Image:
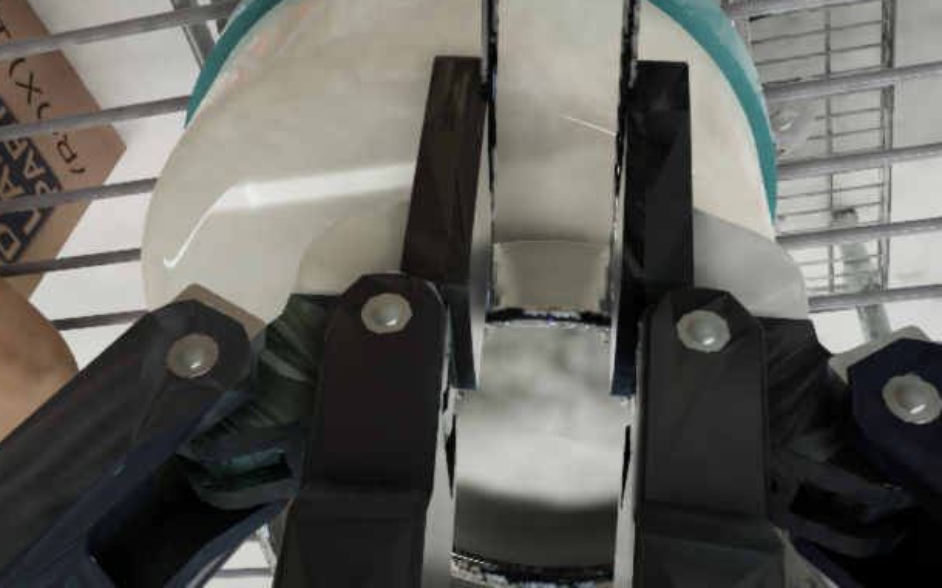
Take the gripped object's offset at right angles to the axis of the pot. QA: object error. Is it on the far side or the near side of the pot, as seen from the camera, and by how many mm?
Far side, 12.8 mm

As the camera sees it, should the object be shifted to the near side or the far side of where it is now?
the near side

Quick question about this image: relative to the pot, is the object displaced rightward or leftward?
It's displaced rightward.

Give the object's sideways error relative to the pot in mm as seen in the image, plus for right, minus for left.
+20.4 mm

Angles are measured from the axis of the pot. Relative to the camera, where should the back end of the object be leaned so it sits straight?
Away from the camera

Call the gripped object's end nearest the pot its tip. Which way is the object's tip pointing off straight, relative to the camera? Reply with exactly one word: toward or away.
away
